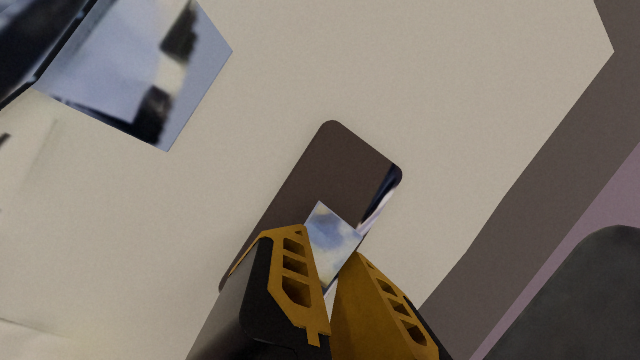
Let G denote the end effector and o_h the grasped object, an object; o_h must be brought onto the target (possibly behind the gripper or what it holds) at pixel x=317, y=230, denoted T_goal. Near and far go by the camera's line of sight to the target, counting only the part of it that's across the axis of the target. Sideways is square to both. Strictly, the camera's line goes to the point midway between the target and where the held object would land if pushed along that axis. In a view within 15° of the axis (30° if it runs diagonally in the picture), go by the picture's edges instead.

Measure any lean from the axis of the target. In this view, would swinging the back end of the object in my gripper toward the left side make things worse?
Yes

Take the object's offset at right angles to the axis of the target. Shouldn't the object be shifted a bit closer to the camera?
Yes
